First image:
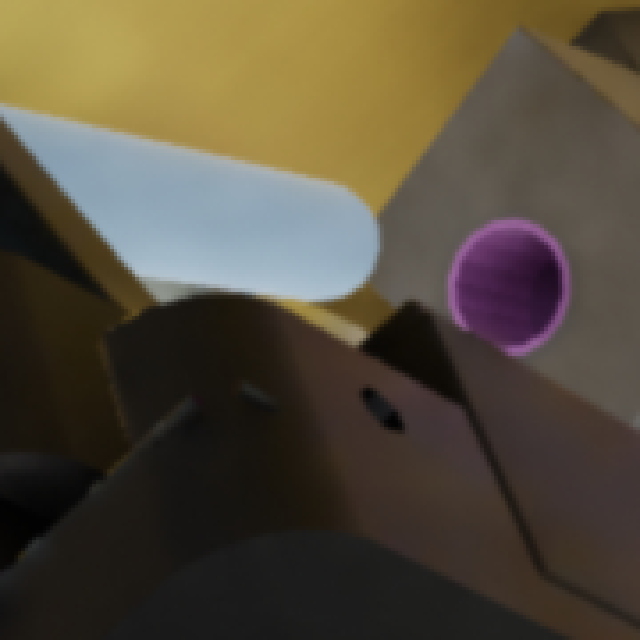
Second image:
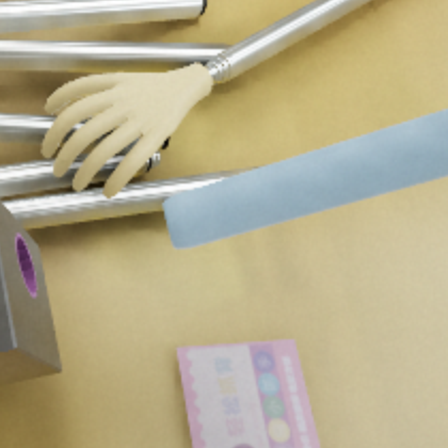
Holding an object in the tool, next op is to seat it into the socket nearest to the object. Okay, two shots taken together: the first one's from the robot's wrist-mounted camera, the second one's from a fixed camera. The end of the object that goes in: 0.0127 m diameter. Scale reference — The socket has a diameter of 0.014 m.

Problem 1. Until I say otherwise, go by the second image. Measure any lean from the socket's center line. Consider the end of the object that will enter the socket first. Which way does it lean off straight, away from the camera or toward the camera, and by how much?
Away from the camera, 3°

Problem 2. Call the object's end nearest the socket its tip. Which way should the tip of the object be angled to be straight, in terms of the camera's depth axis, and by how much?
Toward the camera, 3°

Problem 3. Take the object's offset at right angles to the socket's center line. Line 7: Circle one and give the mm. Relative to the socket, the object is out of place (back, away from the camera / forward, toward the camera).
Back, away from the camera, 2.5 mm

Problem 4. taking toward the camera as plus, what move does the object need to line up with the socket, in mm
+2.5 mm

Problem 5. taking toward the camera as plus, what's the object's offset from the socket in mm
-2.5 mm
